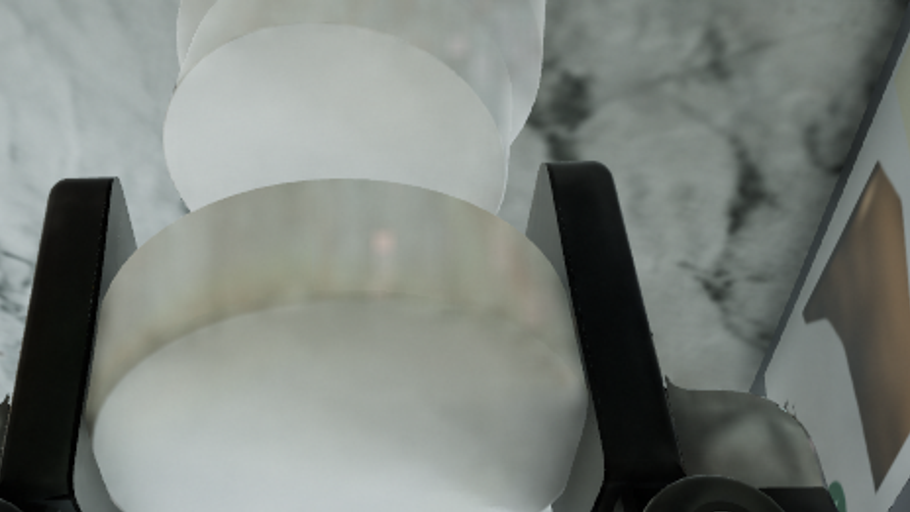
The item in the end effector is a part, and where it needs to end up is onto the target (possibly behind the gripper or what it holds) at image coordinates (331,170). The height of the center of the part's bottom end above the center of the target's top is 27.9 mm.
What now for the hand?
Swing the part's rear end 10° left and 2° away from the camera, pivoting on its leading end. Move the part 4 mm left and 2 mm away from the camera. Then push it straight on.
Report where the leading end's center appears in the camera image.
(333, 352)
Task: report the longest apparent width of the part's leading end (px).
473 px
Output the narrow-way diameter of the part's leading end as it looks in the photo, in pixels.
299 px
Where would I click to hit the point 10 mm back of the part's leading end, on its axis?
(336, 435)
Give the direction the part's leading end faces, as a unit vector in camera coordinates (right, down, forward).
[-0.01, -0.78, 0.63]
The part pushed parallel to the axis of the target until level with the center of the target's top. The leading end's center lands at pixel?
(370, 163)
